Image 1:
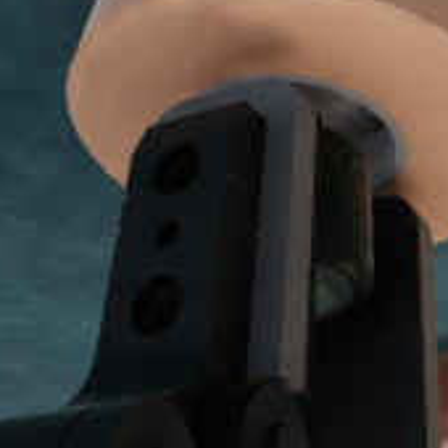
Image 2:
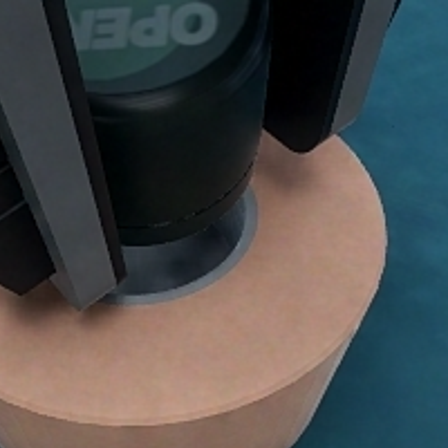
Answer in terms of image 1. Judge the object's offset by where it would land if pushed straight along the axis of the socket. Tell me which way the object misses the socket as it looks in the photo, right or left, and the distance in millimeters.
Left, 3.2 millimeters
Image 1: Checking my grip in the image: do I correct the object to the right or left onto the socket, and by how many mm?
Right, 3.2 mm
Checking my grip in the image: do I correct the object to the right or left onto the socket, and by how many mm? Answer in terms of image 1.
Right, 3.2 mm
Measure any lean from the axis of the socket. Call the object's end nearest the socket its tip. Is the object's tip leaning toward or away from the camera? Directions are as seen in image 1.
It's leaning toward the camera.
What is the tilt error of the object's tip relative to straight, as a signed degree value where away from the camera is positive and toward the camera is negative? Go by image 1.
-3°
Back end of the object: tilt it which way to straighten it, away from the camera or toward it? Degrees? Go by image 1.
Toward the camera, 3°
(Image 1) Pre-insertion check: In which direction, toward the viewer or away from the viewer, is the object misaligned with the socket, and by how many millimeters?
Toward the viewer, 1.7 mm
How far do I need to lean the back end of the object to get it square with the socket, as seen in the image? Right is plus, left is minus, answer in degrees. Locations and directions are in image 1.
-8°
